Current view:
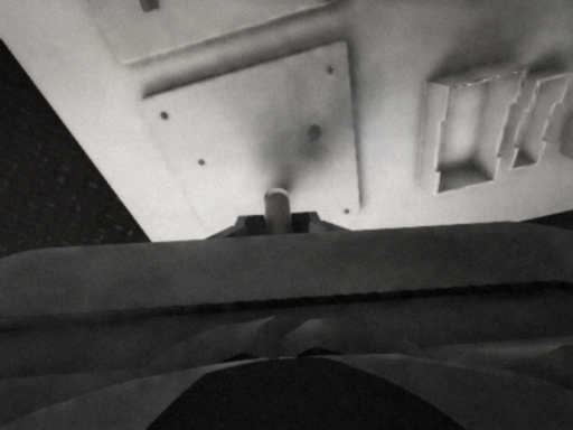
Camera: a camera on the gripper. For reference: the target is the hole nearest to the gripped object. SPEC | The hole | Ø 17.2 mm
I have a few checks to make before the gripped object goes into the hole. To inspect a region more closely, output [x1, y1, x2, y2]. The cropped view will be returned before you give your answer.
[210, 140, 330, 260]
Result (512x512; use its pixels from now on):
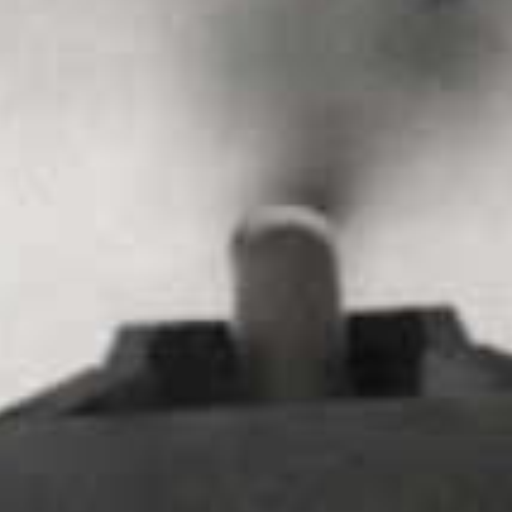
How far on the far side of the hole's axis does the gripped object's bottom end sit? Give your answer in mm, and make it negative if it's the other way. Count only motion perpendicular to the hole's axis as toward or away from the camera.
-2
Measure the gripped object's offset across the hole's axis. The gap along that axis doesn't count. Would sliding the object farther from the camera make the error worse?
No
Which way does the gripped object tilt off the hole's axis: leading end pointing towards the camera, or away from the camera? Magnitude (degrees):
towards, 2.4°
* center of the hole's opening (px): (284, 253)
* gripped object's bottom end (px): (285, 267)
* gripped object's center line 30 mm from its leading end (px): (292, 398)
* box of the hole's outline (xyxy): [230, 205, 338, 299]
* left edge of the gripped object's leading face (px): (233, 271)
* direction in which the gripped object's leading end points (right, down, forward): [-0.06, -0.60, 0.80]
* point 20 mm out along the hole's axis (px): (290, 326)
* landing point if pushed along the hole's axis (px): (284, 245)
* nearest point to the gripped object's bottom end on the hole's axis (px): (286, 276)
